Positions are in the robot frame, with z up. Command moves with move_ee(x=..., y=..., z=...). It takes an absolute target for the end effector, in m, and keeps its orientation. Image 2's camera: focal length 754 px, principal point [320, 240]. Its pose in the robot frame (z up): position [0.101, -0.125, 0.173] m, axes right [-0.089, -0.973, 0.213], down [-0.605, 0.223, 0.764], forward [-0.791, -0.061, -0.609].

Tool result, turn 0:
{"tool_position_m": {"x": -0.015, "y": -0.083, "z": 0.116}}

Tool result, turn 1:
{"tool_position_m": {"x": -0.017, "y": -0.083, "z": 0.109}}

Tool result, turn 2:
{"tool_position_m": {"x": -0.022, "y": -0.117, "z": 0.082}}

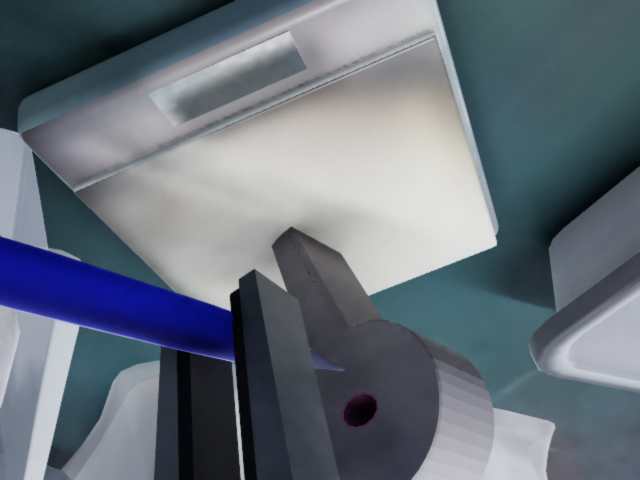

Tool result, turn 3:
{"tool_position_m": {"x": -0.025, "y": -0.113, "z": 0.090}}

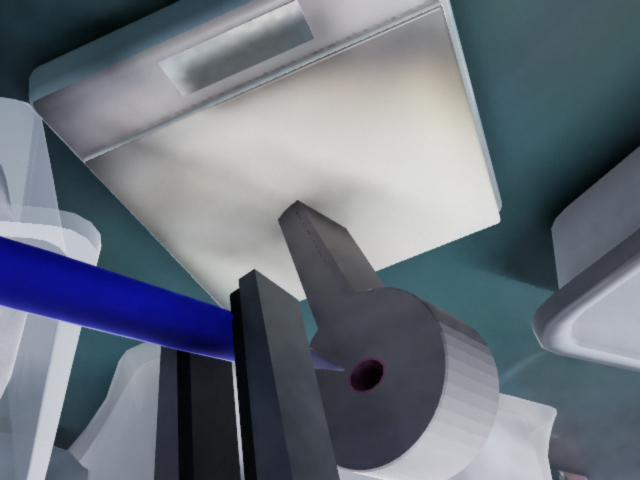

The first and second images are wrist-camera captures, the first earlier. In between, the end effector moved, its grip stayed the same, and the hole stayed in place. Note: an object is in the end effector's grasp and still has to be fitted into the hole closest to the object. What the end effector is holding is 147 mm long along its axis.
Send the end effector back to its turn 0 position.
move_ee(x=-0.015, y=-0.083, z=0.116)
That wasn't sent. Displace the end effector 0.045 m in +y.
move_ee(x=-0.025, y=-0.068, z=0.090)
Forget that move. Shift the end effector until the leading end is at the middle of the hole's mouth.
move_ee(x=-0.036, y=-0.119, z=0.087)
